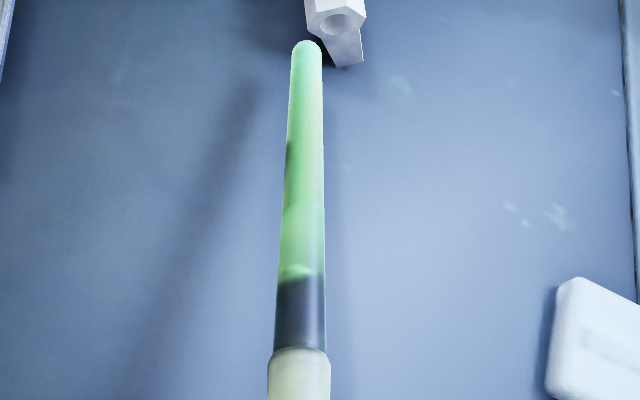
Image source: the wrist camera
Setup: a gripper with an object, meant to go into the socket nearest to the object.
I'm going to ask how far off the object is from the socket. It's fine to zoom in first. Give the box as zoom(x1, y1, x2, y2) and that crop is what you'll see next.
zoom(220, 0, 390, 170)
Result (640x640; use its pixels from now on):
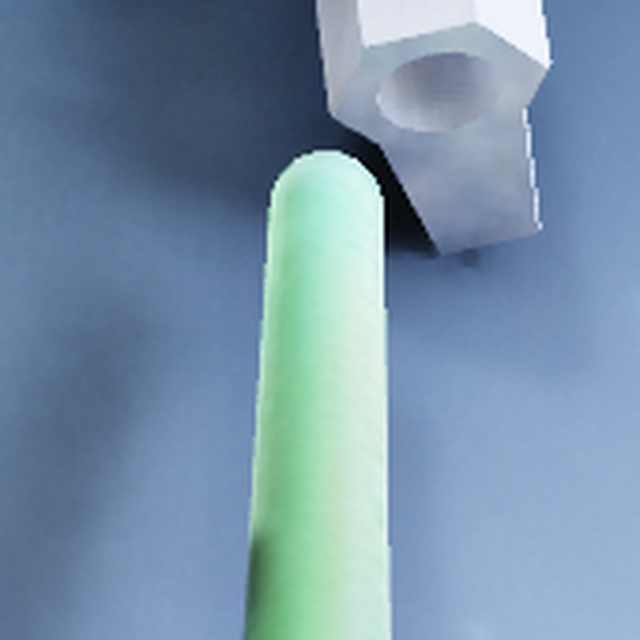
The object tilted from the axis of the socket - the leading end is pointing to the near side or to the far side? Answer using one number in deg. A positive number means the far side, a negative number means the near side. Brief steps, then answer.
If it were straight, the object would be seen about 55° from end-on
It's seen about 38° from end-on
Its back end leans 55 - 38 = 17° to the near side, so its leading end points to the far side
So: 17
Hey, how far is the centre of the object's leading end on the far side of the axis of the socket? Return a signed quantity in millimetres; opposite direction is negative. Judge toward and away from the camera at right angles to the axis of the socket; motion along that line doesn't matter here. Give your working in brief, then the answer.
Leading end at [327, 184], socket at [440, 92]
Gap along the axis ≈ 7.5 mm
Pushed straight in, it lands at [316, 98]
Its miss has a component of 11.9 px to the near side
Scale that way ≈ 8.46 px/mm
Offset = 11.9 / 8.46 = 1.4 mm
So: -1.4
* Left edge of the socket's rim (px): [376, 101]
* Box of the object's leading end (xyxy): [275, 142, 379, 225]
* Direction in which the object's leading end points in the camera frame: [0.00, -0.77, 0.64]
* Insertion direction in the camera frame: [-0.11, -0.92, 0.38]
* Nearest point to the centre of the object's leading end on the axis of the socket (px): [452, 178]
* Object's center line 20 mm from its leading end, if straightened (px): [357, 426]
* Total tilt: 18°
